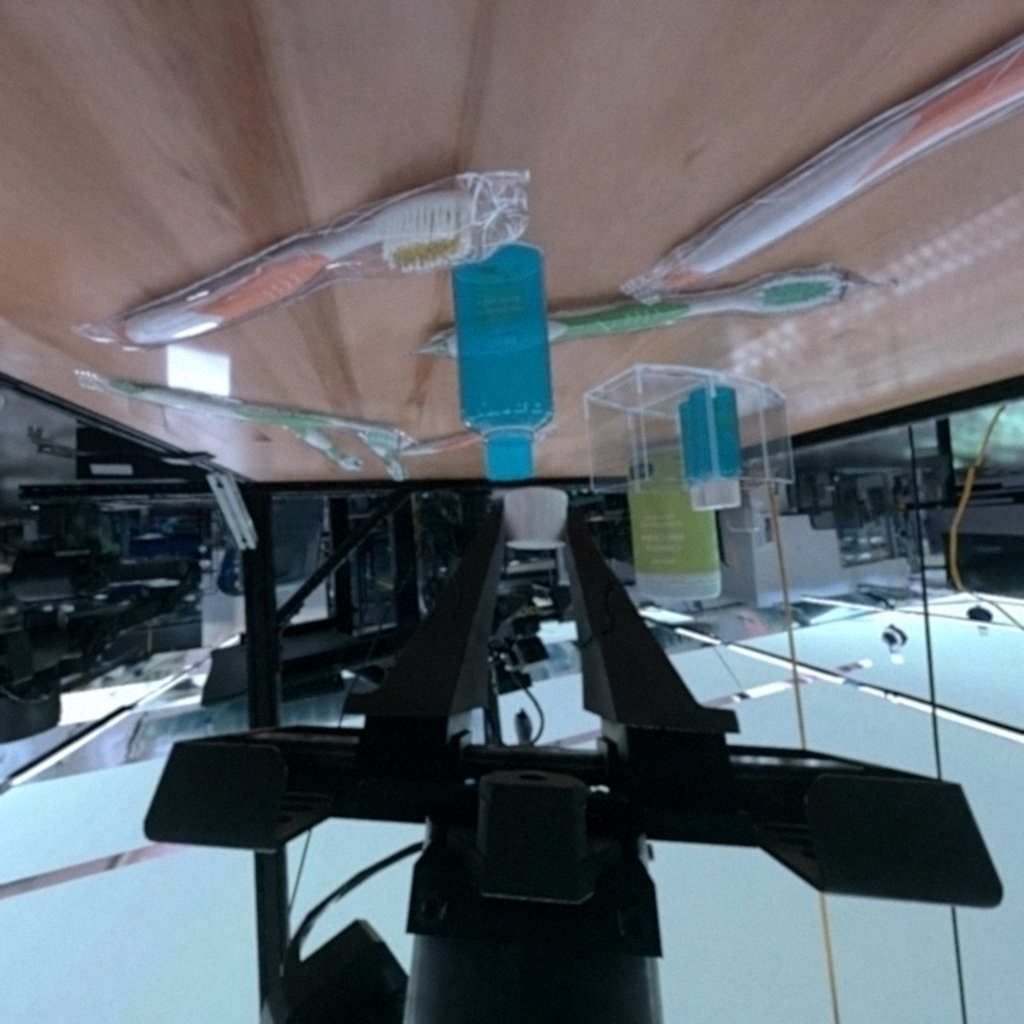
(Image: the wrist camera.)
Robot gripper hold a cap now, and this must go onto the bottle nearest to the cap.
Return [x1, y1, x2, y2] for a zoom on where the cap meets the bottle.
[500, 400, 640, 540]
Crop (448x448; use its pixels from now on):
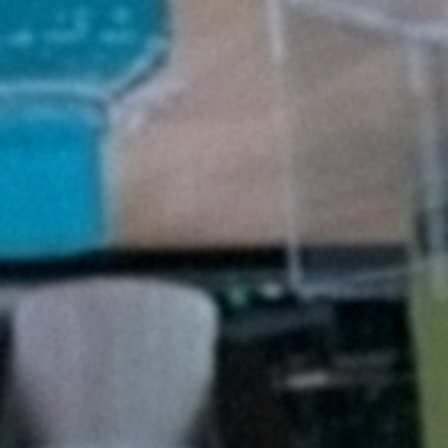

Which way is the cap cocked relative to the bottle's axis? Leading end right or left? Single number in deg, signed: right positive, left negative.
4

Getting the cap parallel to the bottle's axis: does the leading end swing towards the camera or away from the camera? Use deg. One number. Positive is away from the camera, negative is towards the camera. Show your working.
If it were straight, the cap would be seen about 85° from end-on
It's seen about 75° from end-on
Its tail end leans 85 - 75 = 10° towards the camera, so its leading end points away from the camera
Final answer: -10

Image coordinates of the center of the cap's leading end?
(113, 308)

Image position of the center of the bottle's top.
(35, 244)

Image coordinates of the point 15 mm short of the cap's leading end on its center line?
(114, 435)

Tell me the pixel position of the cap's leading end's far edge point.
(111, 331)

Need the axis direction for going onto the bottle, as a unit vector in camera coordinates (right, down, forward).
[-0.06, -1.00, 0.06]

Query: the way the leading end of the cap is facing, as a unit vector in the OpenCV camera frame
[0.01, -0.98, 0.22]

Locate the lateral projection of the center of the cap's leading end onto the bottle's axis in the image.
(39, 315)

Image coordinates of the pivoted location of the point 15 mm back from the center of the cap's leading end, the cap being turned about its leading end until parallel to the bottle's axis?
(122, 436)

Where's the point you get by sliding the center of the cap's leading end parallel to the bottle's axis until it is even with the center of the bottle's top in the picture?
(109, 236)
